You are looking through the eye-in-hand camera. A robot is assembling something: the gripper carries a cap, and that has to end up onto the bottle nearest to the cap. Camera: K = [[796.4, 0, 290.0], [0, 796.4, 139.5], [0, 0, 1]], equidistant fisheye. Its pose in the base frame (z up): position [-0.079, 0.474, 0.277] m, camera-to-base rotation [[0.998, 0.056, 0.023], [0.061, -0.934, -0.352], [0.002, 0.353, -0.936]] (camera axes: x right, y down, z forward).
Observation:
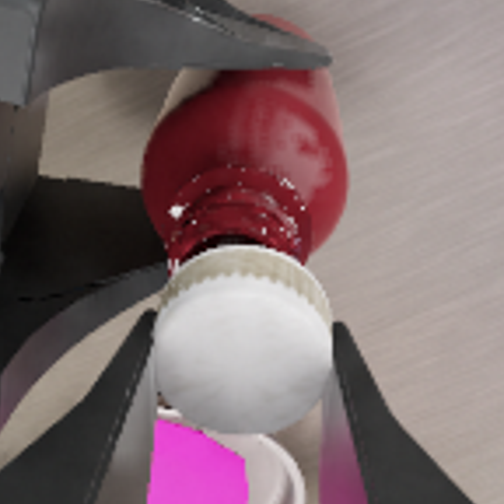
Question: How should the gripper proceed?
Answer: Move the cap 3.1 mm left and 4.4 mm farther from the camera. Then slide it straight on.

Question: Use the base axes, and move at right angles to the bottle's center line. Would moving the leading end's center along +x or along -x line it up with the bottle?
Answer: -x

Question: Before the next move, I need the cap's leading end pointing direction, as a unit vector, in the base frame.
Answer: [0.01, -0.02, -1.00]

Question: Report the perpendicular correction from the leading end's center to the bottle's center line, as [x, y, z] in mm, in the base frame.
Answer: [-3.4, -4.2, 0.0]

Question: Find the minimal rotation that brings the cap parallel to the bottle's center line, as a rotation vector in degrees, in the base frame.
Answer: [1, 0, 0]

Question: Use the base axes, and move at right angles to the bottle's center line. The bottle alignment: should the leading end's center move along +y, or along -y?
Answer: -y
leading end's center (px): (244, 320)
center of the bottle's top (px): (231, 281)
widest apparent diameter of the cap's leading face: 172 px
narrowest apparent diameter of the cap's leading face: 144 px
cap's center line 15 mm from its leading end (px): (239, 370)
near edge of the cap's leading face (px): (252, 244)
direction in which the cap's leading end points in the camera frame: [0.00, -0.33, 0.94]
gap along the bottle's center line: 20.3 mm
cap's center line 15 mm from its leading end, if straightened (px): (239, 372)
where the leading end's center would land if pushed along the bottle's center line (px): (249, 263)
